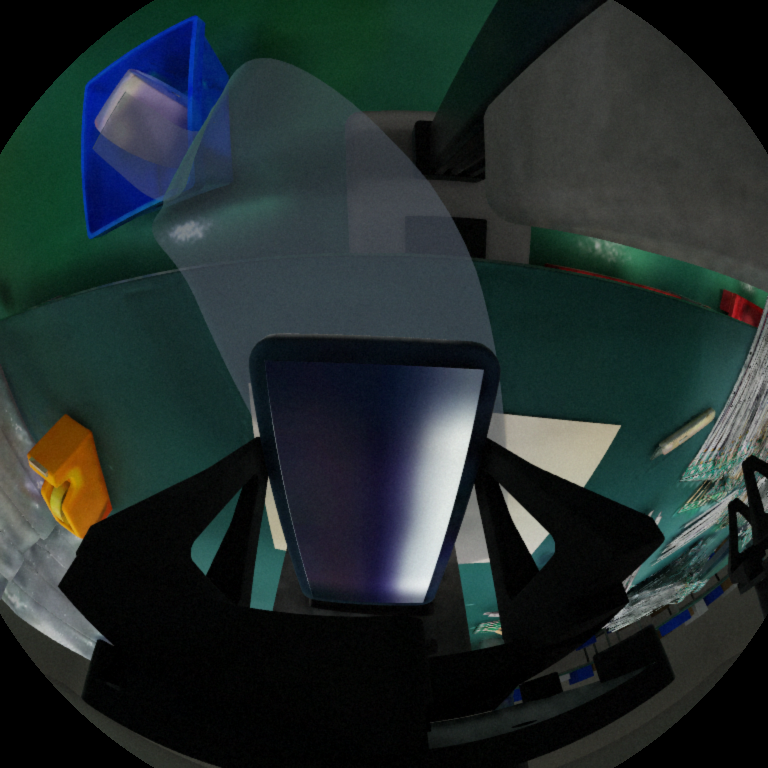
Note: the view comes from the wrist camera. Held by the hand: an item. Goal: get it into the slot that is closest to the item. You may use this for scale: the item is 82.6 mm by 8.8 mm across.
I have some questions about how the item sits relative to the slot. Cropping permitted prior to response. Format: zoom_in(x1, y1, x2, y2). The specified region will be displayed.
zoom_in(210, 280, 600, 670)
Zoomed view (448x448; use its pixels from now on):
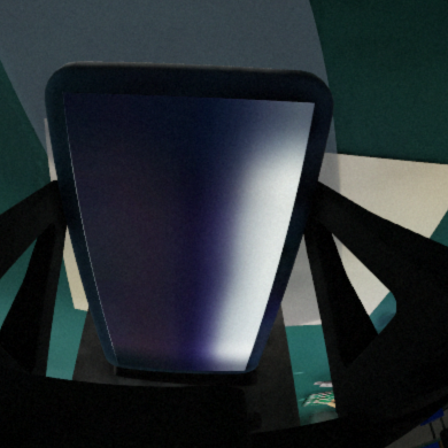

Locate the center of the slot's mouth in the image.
(187, 375)

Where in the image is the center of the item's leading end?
(181, 367)

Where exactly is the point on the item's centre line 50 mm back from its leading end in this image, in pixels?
(182, 324)

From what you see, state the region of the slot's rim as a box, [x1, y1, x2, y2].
[114, 359, 257, 386]

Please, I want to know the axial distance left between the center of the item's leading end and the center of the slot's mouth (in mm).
12.1 mm

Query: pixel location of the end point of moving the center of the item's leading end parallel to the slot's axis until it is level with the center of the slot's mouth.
(178, 374)

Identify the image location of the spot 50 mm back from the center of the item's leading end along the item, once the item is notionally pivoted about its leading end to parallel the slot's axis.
(196, 331)

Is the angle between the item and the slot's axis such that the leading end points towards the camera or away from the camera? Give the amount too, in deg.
towards, 1 degree

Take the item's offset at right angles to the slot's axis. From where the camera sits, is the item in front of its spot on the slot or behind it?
in front

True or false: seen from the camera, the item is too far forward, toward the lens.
True

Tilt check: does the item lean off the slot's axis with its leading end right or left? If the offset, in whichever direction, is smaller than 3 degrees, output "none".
right

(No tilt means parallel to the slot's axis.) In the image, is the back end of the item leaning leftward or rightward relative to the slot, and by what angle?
Leftward, 8°

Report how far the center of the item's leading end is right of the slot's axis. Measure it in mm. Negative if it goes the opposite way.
-4.8

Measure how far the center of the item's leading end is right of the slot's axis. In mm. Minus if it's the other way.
-4.8
